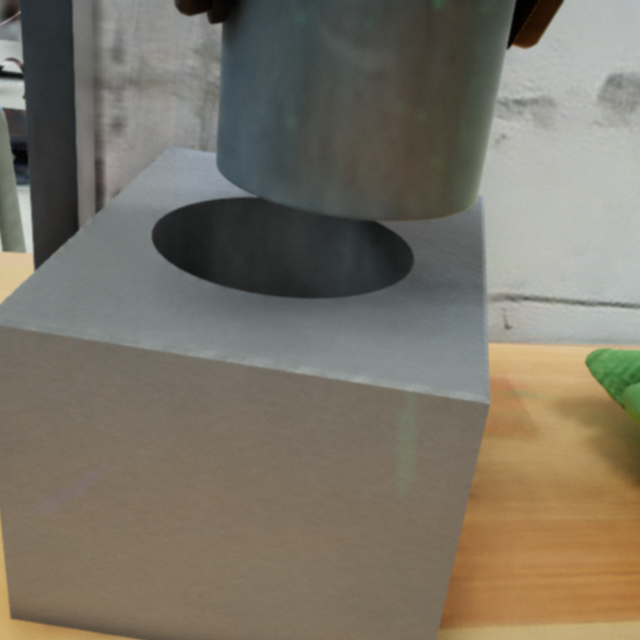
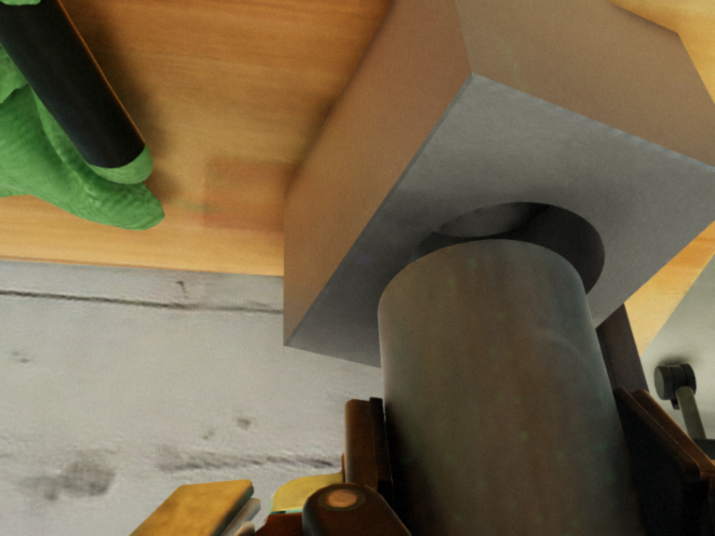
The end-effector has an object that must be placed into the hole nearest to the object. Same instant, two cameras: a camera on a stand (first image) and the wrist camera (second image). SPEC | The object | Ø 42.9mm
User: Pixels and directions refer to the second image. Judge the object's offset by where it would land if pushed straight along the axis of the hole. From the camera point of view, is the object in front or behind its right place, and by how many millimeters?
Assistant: In front, 7.3 mm
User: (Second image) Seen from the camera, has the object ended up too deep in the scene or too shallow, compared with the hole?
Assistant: Too shallow
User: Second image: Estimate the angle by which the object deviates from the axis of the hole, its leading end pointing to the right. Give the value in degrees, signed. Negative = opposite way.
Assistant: 1
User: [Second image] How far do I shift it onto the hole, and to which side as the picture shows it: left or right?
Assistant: 6.5 mm to the right
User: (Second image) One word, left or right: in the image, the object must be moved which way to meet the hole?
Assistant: right
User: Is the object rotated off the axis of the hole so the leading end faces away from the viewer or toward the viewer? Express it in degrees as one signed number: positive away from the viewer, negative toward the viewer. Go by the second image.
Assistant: -1
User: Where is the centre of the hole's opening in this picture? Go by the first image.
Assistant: (285,242)
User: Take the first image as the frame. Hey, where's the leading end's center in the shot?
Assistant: (348,176)
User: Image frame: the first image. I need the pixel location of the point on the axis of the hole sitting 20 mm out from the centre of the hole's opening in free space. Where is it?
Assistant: (295,125)
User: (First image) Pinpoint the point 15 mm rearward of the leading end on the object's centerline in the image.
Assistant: (359,82)
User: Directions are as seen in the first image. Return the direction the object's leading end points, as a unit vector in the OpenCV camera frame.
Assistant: [-0.13, 0.85, 0.50]
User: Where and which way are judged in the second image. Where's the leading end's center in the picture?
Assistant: (479,306)
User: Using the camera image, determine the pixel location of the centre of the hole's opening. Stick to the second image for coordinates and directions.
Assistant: (503,273)
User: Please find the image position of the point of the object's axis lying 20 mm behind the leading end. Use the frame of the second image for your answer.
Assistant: (493,388)
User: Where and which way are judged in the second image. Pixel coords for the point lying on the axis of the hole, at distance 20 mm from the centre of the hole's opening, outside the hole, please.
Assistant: (519,345)
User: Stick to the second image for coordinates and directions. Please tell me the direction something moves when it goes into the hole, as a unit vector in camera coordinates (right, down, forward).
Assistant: [-0.05, -0.75, 0.66]
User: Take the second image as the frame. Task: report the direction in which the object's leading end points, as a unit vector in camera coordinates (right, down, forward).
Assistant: [-0.04, -0.77, 0.64]
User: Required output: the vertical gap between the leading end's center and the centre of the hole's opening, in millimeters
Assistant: 13.5
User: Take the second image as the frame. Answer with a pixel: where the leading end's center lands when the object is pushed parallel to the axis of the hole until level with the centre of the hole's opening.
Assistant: (470,258)
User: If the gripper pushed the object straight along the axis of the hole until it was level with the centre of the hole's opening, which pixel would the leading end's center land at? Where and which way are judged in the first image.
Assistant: (339,254)
